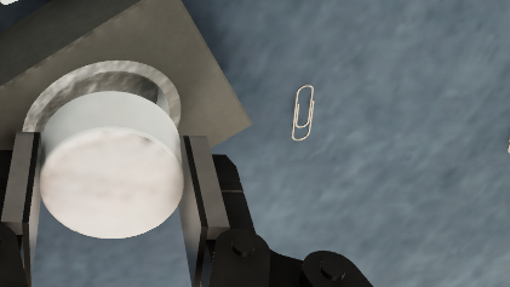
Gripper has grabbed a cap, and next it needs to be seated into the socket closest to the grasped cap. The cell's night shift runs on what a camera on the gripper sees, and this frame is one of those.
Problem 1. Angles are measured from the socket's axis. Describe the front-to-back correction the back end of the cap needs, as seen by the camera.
Leaning away from the camera
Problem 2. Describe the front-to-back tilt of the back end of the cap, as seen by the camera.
Leaning toward the camera
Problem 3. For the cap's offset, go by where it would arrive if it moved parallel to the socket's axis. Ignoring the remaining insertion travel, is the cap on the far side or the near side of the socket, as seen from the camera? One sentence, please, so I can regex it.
It is on the far side.
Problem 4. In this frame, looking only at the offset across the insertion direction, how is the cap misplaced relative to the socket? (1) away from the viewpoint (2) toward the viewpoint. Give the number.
1
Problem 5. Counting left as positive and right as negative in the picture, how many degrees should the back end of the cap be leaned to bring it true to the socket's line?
-12°
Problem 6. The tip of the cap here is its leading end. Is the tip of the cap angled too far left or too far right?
Too far right
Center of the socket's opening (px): [103, 126]
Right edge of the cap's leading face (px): [178, 131]
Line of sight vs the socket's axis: 45 deg
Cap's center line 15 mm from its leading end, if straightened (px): [124, 185]
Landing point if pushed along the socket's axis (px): [103, 131]
